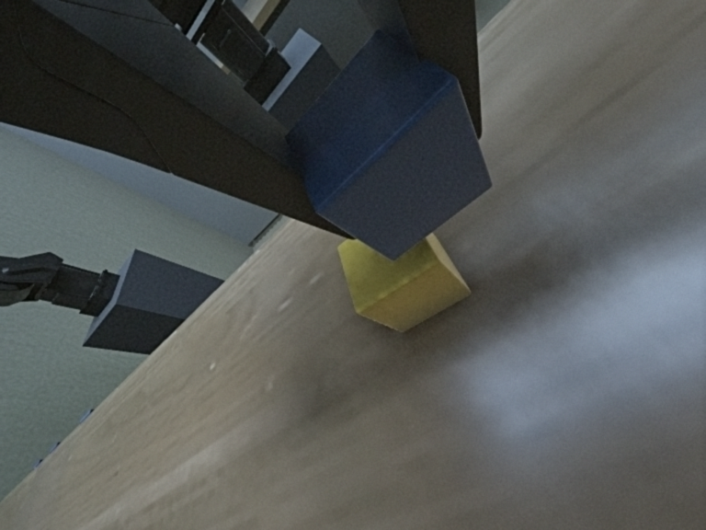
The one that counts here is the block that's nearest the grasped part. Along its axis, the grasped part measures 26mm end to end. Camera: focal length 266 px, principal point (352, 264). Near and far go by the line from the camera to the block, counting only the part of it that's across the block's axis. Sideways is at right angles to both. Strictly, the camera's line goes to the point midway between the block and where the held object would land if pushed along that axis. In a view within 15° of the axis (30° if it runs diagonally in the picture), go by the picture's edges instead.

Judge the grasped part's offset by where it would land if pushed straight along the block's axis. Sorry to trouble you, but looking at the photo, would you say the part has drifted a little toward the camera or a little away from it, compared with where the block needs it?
toward

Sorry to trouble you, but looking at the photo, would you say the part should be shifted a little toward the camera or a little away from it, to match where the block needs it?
away

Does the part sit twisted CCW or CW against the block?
It sits twisted 3° CCW.

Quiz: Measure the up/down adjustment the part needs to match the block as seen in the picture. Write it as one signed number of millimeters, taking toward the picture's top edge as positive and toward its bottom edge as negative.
-17.1 mm

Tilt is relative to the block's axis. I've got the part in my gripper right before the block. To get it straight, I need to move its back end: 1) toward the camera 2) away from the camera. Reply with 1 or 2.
2

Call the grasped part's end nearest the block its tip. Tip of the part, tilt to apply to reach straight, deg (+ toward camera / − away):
7°

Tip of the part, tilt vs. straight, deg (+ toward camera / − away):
-7°
